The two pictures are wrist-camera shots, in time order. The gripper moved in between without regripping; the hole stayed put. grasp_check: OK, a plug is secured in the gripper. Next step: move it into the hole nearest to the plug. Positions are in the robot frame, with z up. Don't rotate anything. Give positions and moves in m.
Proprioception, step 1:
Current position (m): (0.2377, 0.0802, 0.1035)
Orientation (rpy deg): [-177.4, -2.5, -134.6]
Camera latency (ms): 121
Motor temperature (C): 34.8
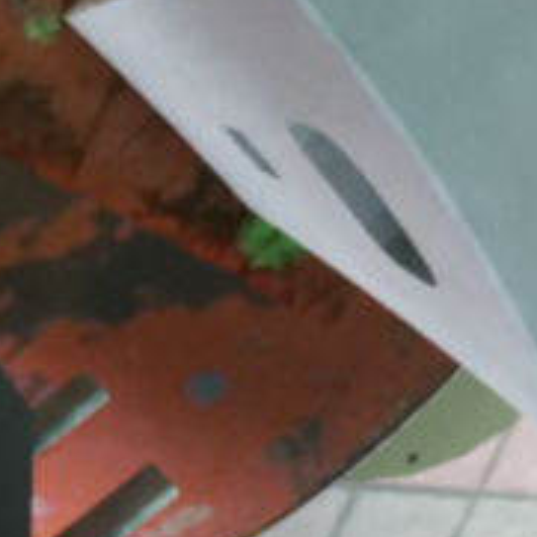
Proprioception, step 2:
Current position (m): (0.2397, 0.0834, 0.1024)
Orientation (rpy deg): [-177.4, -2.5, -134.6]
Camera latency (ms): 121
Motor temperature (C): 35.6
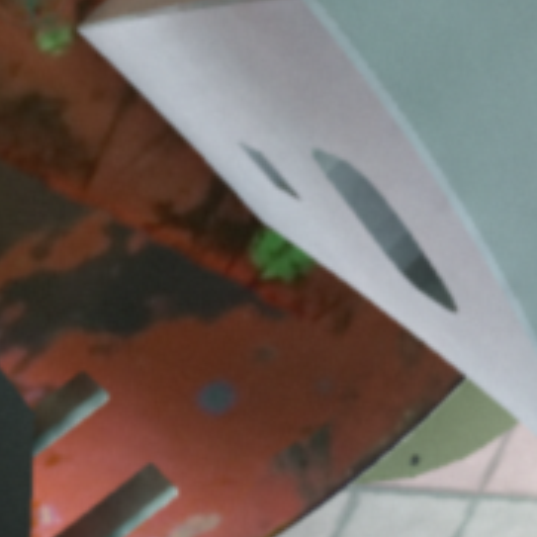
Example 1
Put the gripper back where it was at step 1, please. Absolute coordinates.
(0.2377, 0.0802, 0.1035)

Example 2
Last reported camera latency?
121 ms
